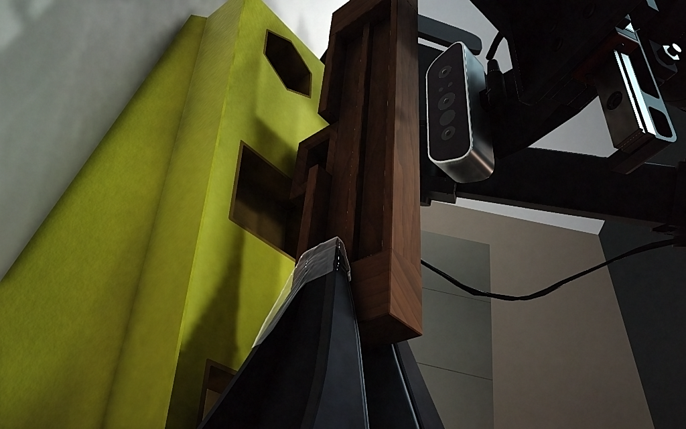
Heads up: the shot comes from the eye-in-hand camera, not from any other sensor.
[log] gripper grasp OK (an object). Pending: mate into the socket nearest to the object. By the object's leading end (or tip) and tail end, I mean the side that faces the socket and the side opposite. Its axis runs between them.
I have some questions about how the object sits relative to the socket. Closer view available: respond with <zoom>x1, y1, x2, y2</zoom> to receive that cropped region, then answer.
<zoom>150, 20, 500, 370</zoom>
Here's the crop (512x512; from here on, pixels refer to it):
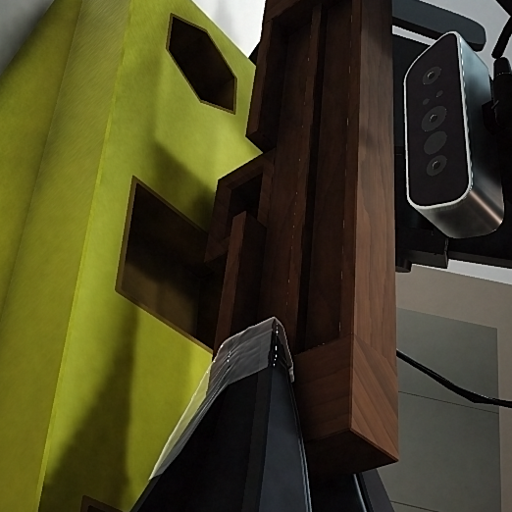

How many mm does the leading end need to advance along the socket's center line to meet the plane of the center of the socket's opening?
3.4 mm

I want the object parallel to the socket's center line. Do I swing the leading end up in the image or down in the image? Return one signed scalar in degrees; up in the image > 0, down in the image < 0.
0

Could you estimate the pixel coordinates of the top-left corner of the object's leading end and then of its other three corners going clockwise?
(217, 179), (297, 246), (290, 328), (202, 263)

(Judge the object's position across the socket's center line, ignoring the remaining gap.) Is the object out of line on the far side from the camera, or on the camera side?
On the far side from the camera, 26.5 mm.

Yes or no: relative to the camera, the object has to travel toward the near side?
Yes

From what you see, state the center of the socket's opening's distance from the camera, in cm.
19.1 cm

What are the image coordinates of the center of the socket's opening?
(184, 273)

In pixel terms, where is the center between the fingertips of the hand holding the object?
(284, 373)

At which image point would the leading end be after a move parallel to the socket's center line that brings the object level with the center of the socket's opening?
(243, 259)

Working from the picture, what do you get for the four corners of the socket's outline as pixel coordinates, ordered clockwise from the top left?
(136, 182), (236, 260), (232, 363), (120, 289)

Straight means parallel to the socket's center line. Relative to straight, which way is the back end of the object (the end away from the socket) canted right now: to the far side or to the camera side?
Camera side

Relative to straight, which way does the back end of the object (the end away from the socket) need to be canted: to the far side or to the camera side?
Far side

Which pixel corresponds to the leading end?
(254, 254)

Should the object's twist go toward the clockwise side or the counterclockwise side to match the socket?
counterclockwise

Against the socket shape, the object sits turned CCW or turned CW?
CW
